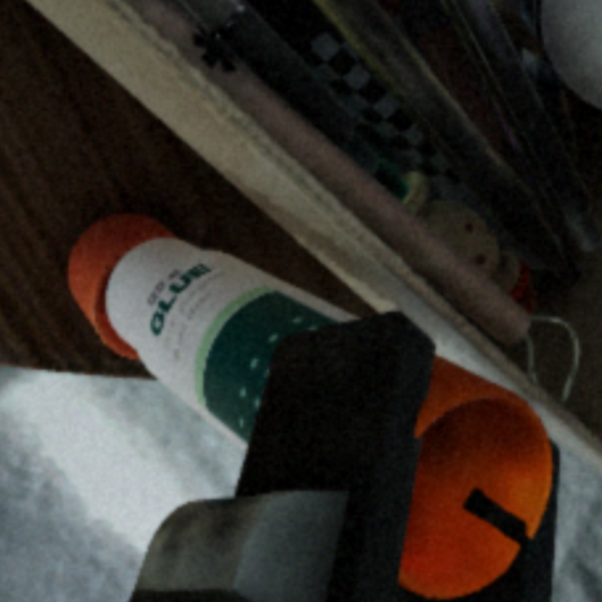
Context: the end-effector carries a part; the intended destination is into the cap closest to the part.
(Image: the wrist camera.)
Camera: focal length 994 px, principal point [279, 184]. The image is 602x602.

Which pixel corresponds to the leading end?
[160, 294]

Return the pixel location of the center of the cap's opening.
[154, 301]

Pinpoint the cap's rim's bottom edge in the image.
[156, 354]

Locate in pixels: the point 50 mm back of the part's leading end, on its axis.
[277, 369]

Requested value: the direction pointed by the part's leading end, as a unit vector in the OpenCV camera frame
[-0.48, -0.15, 0.87]

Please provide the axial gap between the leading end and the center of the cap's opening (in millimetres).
4.5 mm

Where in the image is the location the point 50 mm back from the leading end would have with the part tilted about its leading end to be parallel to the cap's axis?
[255, 395]

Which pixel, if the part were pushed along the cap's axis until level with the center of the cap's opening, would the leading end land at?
[154, 287]

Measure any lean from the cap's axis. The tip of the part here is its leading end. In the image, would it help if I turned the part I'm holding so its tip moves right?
Yes

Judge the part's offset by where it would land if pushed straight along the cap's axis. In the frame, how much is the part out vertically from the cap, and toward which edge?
3.2 mm, toward the top edge

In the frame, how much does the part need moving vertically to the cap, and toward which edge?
3.2 mm, toward the bottom edge

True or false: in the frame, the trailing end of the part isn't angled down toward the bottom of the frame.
True

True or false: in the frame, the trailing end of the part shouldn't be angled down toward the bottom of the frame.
False
